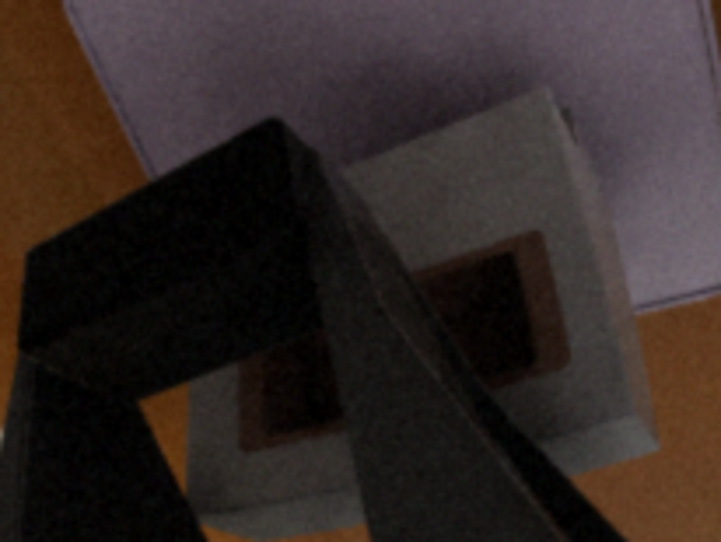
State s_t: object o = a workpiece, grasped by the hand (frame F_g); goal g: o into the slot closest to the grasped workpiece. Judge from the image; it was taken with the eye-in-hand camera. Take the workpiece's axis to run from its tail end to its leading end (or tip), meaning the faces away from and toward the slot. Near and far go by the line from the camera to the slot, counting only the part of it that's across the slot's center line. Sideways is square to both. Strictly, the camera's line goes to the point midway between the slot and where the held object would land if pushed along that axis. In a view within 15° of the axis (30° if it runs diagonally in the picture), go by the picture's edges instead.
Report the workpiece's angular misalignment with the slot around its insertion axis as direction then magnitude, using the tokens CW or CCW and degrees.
CCW 5
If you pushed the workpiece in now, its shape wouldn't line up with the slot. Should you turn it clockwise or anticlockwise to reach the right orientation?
Turn it clockwise.
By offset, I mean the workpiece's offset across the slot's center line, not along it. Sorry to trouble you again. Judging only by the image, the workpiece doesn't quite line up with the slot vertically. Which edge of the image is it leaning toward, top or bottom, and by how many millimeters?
Bottom, 9 mm
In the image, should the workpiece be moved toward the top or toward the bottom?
Top
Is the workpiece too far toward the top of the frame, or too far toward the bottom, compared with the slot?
Too far toward the bottom
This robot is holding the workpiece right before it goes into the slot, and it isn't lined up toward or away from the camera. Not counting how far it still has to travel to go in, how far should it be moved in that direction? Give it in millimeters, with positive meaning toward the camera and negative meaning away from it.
+10 mm
